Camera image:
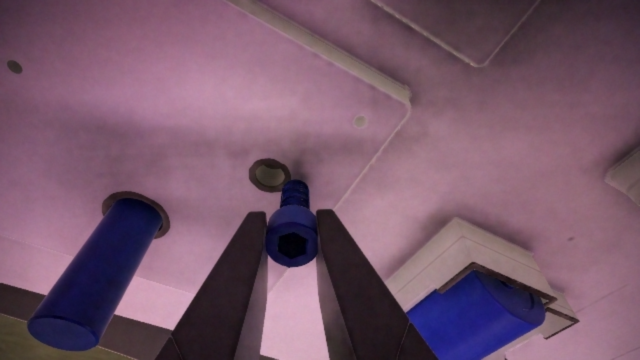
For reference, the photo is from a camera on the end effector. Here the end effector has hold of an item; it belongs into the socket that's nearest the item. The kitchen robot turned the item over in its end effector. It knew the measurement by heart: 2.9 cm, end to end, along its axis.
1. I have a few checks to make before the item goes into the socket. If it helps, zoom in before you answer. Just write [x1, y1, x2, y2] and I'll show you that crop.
[220, 140, 360, 280]
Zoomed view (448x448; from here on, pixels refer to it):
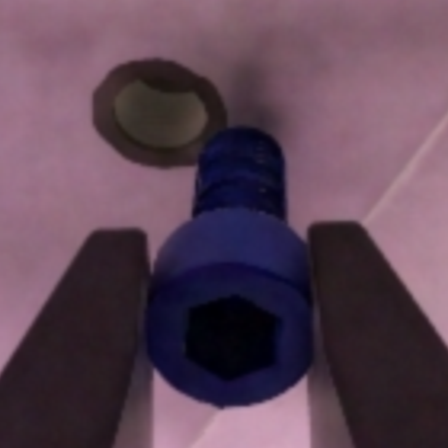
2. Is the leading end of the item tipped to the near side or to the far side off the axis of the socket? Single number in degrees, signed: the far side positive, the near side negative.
+13
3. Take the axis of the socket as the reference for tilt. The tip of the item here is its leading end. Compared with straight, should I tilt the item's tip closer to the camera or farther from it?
Closer to the camera.
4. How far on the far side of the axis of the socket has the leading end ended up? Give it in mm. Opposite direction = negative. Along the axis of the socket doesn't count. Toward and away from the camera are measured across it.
+2
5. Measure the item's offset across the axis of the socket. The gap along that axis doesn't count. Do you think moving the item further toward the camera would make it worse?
No
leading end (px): (242, 162)
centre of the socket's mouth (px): (159, 116)
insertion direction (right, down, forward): [0.02, -0.60, 0.80]
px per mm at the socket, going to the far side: 8.4
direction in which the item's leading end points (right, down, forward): [-0.02, -0.42, 0.91]
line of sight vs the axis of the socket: 38 degrees
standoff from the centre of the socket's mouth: 2 mm
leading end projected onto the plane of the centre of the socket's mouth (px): (243, 151)
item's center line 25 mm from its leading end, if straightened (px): (218, 367)
